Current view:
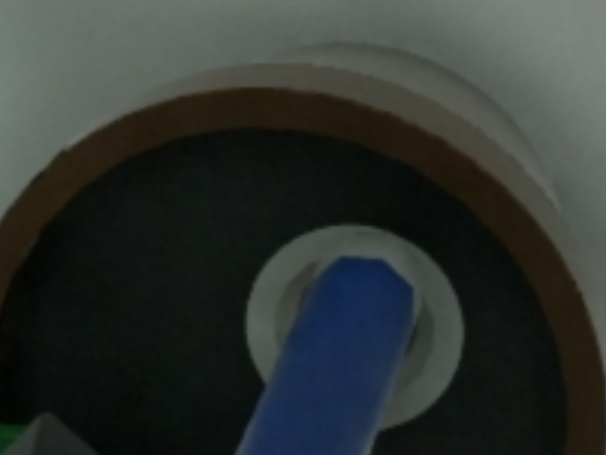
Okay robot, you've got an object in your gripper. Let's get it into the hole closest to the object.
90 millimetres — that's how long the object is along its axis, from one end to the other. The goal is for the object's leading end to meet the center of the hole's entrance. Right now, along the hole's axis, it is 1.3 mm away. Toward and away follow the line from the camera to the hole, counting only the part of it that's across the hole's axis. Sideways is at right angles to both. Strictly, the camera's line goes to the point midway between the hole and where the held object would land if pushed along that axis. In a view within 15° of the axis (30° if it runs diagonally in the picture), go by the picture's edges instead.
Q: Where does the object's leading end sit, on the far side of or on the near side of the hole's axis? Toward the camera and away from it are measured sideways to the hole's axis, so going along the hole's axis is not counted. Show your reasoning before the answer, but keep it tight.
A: Leading end at (376, 269), hole at (353, 329)
Gap along the axis ≈ 1.3 mm
Pushed straight in, it lands at (377, 265)
Its miss has a component of 68.8 px to the near side
Scale that way ≈ 9.39 px/mm
Offset = 68.8 / 9.39 = 7.3 mm
Answer: Near side

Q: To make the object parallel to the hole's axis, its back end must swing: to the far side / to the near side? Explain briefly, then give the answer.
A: If it were straight, the object would be seen about 19° from end-on
It's seen about 30° from end-on
Its back end leans 30 - 19 = 11° to the far side, so its leading end points to the near side
Answer: Near side

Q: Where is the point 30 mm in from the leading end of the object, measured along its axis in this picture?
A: (314, 426)

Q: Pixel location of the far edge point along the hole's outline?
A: (325, 393)

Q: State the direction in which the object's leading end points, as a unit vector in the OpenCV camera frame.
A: [0.25, -0.48, 0.84]

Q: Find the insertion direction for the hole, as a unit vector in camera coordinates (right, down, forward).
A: [0.21, -0.32, 0.93]

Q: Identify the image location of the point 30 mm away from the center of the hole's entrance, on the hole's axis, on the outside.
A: (305, 439)

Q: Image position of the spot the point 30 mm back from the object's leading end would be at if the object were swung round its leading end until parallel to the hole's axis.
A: (330, 373)
